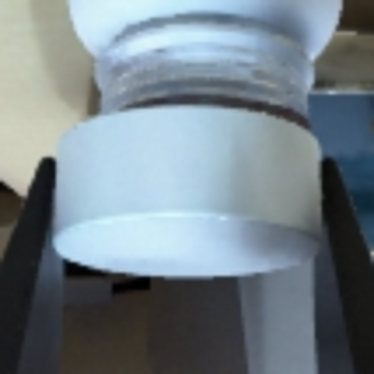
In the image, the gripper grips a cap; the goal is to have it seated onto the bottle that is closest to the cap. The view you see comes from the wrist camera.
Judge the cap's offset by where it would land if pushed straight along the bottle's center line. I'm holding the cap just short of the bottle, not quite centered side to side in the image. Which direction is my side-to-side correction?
Rightward.
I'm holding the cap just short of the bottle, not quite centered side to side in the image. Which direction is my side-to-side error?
Leftward.
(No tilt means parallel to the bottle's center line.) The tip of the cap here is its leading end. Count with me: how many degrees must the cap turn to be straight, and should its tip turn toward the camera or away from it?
2 degrees, away from the camera.
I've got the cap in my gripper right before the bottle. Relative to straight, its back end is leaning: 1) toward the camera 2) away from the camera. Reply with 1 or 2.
2
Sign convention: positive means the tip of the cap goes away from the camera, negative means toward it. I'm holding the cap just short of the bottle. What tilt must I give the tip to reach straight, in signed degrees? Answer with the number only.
2
